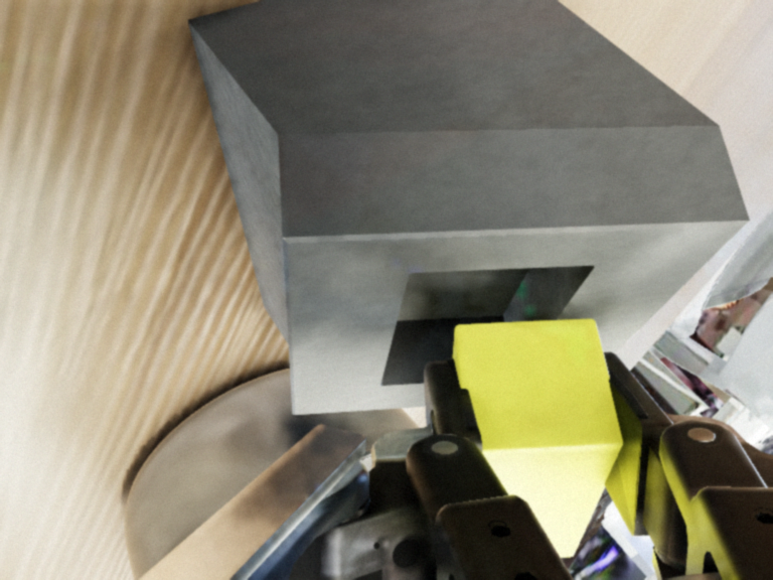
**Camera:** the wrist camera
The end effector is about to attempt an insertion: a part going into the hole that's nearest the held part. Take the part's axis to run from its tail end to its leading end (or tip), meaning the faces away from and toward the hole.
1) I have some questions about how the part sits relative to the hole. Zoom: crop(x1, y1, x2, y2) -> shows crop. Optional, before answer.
crop(230, 100, 710, 580)
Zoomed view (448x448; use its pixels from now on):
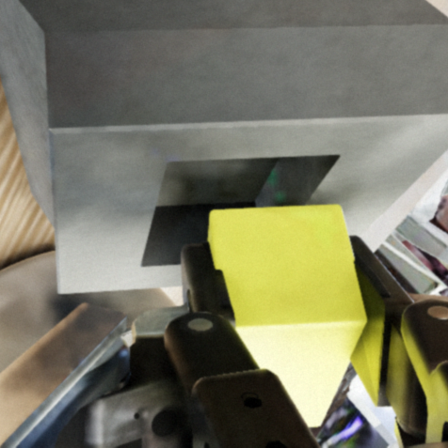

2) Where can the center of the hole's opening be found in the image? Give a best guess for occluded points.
(224, 219)

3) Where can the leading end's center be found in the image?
(262, 274)

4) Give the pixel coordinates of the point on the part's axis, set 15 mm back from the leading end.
(270, 328)

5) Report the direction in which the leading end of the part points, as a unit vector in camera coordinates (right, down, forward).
[-0.04, -0.78, 0.62]

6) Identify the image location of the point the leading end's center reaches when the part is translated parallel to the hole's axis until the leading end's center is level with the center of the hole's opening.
(256, 241)

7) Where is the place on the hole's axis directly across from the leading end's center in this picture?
(229, 255)

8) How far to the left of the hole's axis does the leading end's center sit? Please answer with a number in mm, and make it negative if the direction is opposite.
-6.9

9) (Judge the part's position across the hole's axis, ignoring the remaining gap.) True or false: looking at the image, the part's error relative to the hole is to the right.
True

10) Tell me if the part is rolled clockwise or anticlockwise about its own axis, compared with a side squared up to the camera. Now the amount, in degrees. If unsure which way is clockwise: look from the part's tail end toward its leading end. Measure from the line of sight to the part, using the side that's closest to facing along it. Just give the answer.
10.2 degrees clockwise

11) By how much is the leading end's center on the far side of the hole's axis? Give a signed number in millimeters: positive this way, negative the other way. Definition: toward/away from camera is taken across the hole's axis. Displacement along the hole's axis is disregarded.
+19.6

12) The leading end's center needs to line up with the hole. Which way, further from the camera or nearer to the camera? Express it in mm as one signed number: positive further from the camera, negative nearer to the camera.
-19.6

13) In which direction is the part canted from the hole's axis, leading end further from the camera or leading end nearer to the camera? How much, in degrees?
14.1 degrees further

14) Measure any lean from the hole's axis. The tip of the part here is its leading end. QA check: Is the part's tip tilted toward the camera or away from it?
The tip is tilted 14.1° away from the camera.
